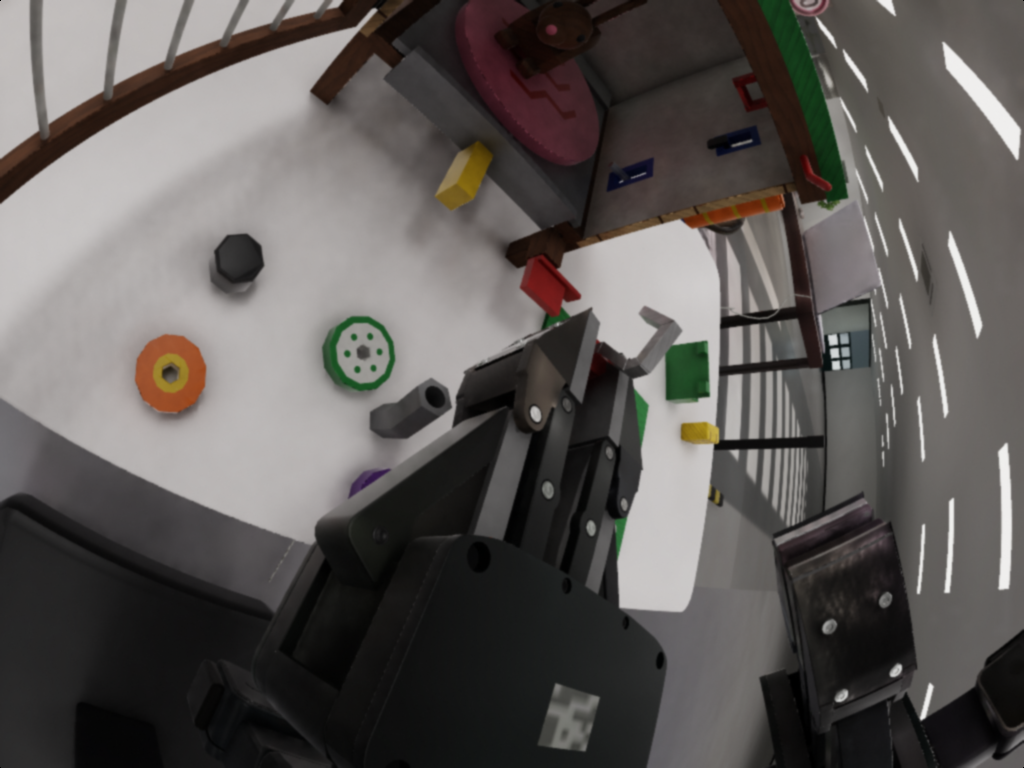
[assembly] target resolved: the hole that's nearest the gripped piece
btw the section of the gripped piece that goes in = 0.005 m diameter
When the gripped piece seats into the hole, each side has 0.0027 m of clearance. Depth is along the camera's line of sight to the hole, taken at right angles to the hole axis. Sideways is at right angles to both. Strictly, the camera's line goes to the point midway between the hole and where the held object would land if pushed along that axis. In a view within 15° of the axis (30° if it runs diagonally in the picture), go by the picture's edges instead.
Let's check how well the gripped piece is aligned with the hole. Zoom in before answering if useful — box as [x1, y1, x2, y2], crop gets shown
[390, 350, 500, 460]
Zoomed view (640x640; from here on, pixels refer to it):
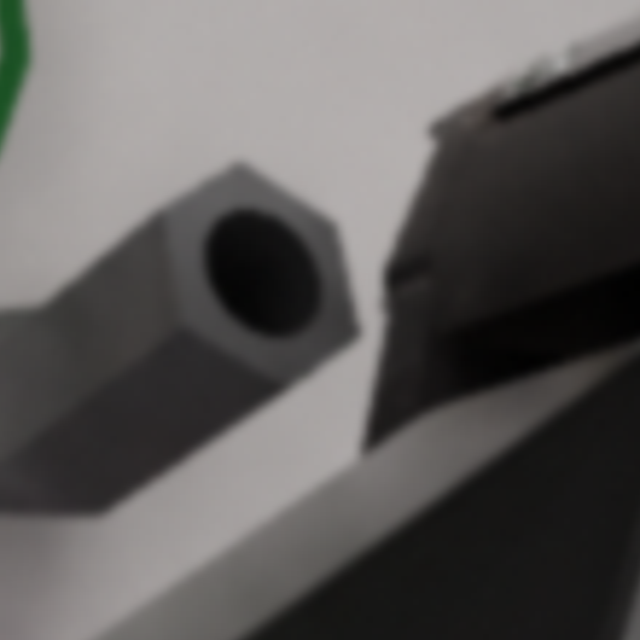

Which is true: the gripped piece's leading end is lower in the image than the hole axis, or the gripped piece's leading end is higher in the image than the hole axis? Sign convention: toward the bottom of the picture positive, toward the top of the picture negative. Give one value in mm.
+7.5

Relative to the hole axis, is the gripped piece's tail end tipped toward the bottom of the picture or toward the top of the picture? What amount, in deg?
Can't tell exactly from this view: probably between 2 degrees down and 32 degrees down. I'd look again from closer, or from another side.

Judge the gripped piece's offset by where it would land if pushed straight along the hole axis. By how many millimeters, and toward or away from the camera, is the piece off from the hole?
6.8 mm away from the camera.
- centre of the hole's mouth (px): (263, 273)
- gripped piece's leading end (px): (390, 306)
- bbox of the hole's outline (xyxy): [204, 209, 321, 337]
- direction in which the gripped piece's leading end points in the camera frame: [-0.71, 0.25, 0.66]
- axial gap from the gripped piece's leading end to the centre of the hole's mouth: 2.1 mm
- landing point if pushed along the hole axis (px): (374, 316)
